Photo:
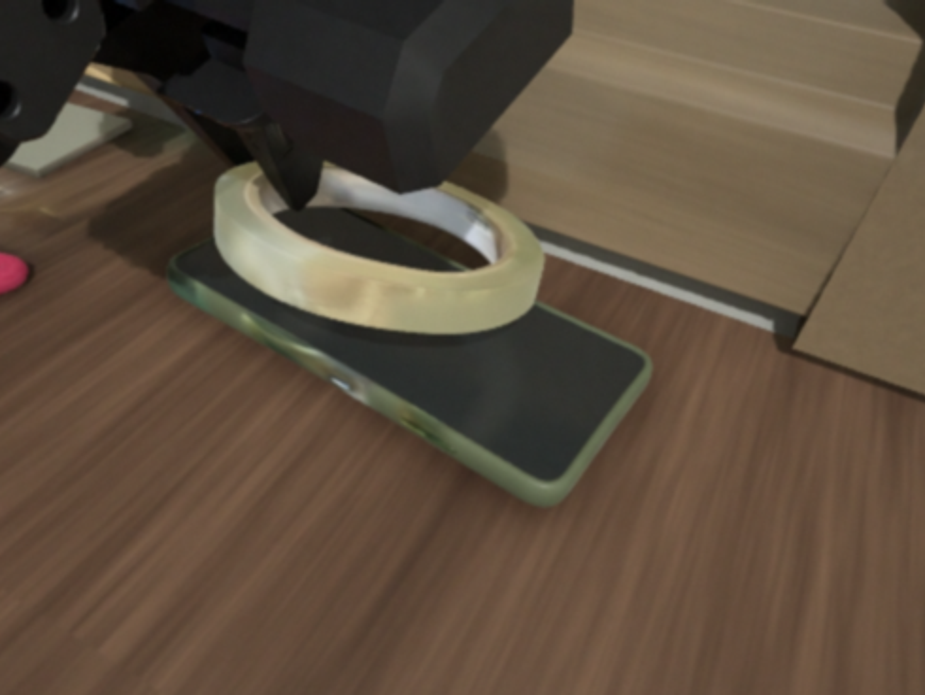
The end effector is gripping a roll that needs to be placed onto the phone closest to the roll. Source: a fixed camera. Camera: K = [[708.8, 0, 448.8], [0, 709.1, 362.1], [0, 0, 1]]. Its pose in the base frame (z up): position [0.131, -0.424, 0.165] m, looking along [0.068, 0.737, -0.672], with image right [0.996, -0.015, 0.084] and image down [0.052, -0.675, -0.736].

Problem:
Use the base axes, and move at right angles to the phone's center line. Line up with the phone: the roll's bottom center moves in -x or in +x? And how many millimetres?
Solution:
7.6 mm +x
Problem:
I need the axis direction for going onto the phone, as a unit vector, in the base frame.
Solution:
[0.00, 0.00, -1.00]
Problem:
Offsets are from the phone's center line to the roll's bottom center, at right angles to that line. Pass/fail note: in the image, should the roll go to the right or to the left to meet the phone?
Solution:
To the right
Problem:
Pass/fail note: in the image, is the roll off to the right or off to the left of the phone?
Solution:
Off to the left
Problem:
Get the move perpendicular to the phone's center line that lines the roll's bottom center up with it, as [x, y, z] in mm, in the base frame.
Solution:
[7.6, 4.1, 0.0]
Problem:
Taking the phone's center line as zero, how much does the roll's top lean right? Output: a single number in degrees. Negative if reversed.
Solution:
7.7
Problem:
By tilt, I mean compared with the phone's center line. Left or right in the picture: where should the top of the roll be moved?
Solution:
Left
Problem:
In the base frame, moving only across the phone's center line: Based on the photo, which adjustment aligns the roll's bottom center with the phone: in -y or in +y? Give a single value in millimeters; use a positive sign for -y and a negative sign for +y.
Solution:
-4.1
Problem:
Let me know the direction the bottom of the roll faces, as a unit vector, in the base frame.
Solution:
[-0.13, -0.18, -0.97]
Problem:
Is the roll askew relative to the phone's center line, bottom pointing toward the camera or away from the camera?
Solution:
Toward
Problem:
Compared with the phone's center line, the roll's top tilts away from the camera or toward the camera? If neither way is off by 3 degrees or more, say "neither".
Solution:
Away
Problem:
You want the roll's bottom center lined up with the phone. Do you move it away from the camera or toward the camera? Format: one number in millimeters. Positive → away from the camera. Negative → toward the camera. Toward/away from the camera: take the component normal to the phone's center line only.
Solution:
4.0
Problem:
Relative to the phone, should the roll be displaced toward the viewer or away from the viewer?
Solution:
Away from the viewer
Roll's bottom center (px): (382,255)
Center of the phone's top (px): (403,307)
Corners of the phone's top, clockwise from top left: (155,263), (305,186), (664,353), (557,498)
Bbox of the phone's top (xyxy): [155, 186, 664, 498]
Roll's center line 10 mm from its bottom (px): (387,226)
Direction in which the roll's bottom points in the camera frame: [-0.21, 0.83, 0.51]
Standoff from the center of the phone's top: 23.6 mm
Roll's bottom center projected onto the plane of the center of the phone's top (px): (380,313)
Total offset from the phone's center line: 8.7 mm
